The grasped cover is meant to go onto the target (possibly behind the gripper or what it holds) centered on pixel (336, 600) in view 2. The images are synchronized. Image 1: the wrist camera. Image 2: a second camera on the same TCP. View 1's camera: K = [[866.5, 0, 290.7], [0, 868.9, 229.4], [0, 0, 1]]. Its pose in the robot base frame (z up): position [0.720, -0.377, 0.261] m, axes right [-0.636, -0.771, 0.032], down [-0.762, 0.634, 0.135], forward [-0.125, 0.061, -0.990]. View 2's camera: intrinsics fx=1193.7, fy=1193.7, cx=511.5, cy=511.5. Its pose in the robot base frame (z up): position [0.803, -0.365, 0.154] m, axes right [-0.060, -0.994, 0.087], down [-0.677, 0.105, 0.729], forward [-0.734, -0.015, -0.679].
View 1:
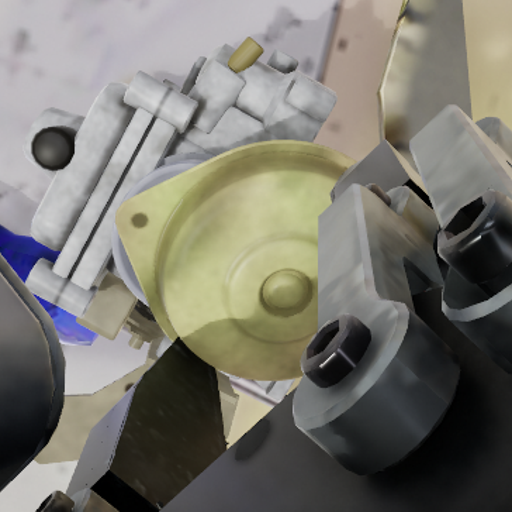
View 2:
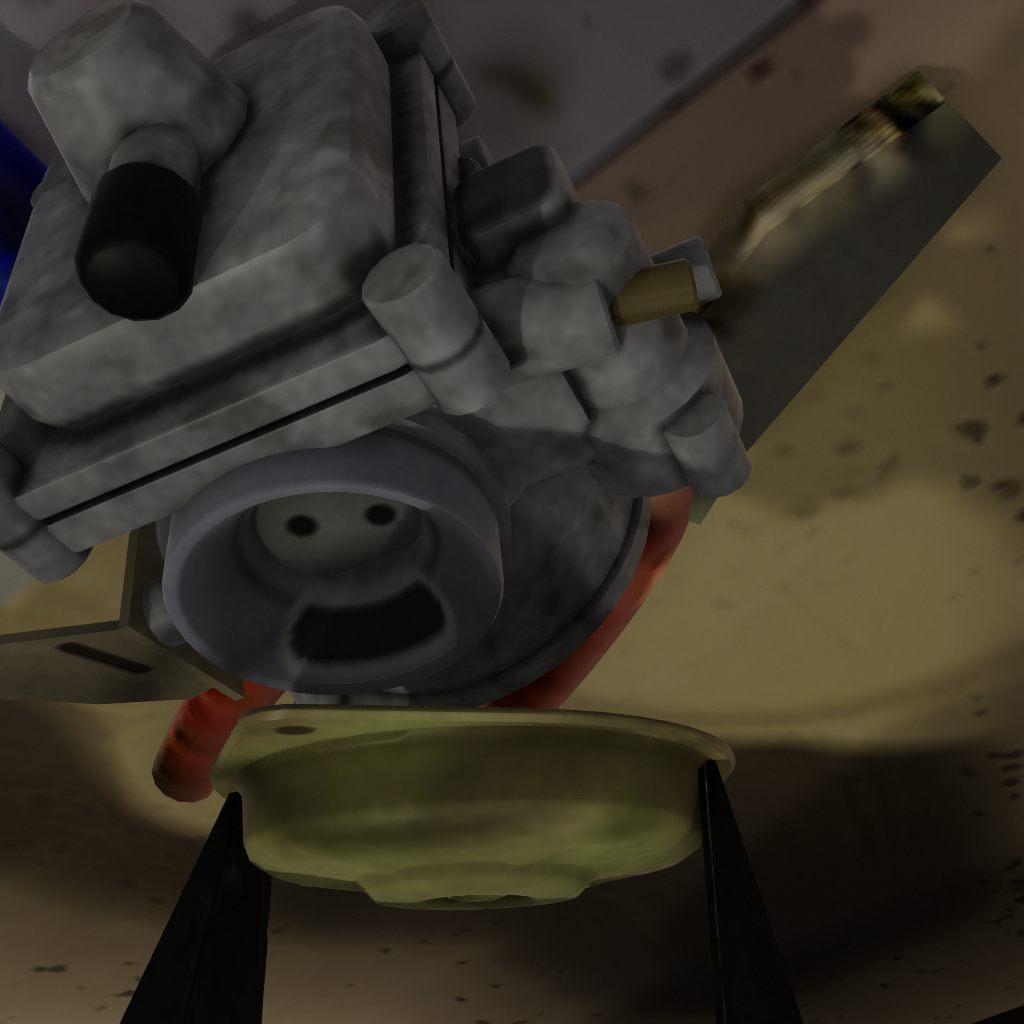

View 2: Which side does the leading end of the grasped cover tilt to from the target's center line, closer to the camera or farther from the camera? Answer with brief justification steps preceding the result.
If it were straight, the grasped cover would be seen about 59° from end-on
It's seen about 78° from end-on
Its back end leans 78 - 59 = 19° farther from the camera, so its leading end points closer to the camera
=> Closer

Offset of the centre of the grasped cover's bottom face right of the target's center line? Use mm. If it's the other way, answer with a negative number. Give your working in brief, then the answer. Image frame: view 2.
Leading end at (474, 774), target at (336, 600)
Gap along the axis ≈ 13.7 mm
Pushed straight on, it lands at (466, 664)
Its miss has a component of 128.2 px right
Scale that way ≈ 9.52 px/mm
Offset = 128.2 / 9.52 = 13.5 mm
=> +13.5

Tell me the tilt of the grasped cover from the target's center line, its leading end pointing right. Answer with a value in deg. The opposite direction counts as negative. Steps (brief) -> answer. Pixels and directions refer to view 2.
Leading end at (474, 774)
10 mm back along its center line: (477, 876)
If it were straight, that would be at (481, 866)
The difference has a component of 3.2 px left
At about 10.27 px/mm, that's 3.2 / 10.27 = 0.3 mm
Its back end leans asin(0.3 / 10) = 2° that way, so its leading end points right
=> +2

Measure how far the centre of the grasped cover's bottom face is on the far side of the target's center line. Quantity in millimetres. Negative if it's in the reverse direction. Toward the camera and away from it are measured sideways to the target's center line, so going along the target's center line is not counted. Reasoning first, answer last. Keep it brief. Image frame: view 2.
Leading end at (474, 774), target at (336, 600)
Gap along the axis ≈ 13.7 mm
Pushed straight on, it lands at (466, 664)
Its miss has a component of 69.6 px farther from the camera
Scale that way ≈ 5.78 px/mm
Offset = 69.6 / 5.78 = 12.0 mm
=> +12.0

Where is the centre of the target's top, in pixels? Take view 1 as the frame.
(191, 241)

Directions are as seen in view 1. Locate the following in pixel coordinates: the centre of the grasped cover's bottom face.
(275, 264)

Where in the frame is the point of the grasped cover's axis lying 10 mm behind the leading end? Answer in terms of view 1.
(284, 288)

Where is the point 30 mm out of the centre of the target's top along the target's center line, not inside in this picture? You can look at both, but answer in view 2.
(331, 877)

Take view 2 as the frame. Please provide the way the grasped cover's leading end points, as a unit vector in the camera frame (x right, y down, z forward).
[-0.04, -0.91, 0.41]

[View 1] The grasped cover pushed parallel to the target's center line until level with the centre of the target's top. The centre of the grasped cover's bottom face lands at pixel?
(274, 253)
